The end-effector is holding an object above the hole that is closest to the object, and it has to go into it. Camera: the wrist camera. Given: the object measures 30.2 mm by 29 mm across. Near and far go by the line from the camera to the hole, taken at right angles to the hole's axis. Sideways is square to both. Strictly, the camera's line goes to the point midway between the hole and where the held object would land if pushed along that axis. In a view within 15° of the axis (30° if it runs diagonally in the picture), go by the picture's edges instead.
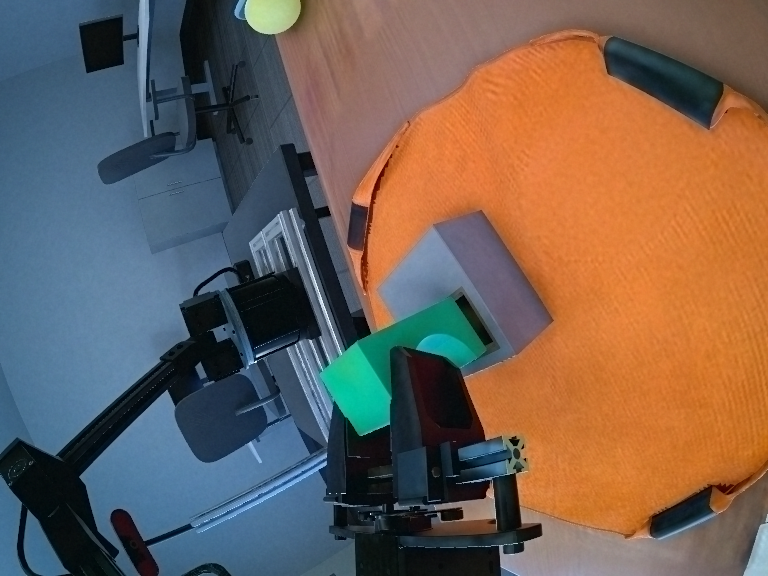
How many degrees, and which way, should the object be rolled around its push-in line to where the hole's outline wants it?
2.1° clockwise.
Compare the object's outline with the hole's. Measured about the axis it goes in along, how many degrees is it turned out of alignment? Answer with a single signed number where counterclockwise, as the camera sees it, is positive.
+2.1 degrees
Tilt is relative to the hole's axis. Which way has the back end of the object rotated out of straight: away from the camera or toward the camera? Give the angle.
Toward the camera, 12.8°
